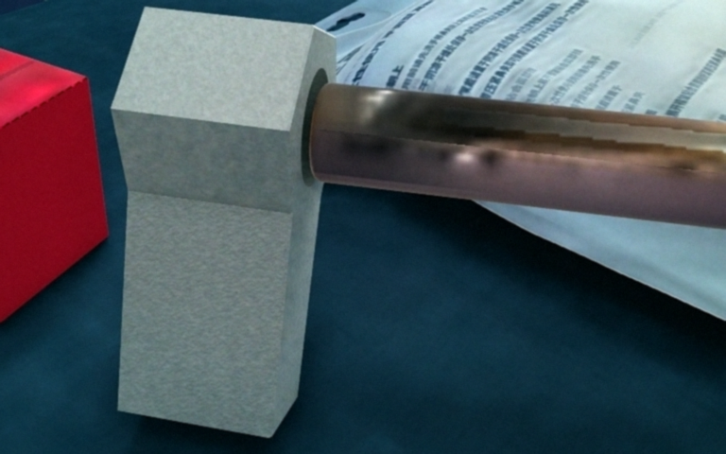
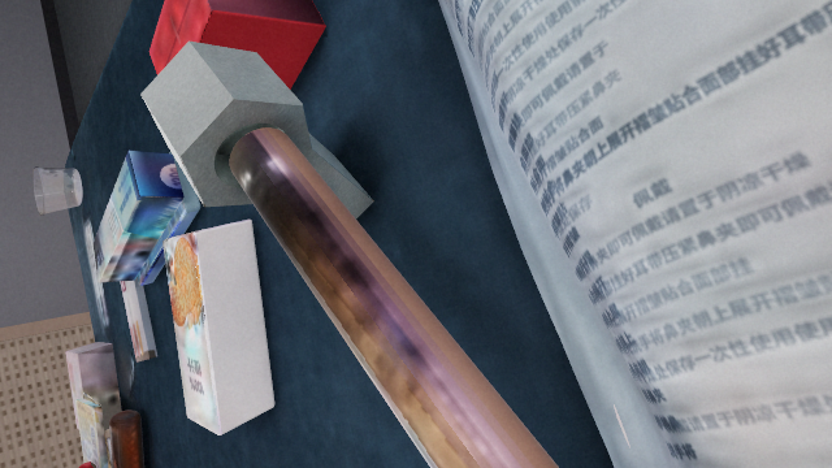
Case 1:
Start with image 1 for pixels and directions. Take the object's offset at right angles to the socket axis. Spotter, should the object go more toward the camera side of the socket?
Yes
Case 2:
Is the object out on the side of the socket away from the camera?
Yes
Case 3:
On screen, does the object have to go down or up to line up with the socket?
Up
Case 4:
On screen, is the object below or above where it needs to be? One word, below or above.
below
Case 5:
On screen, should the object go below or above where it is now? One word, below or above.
above
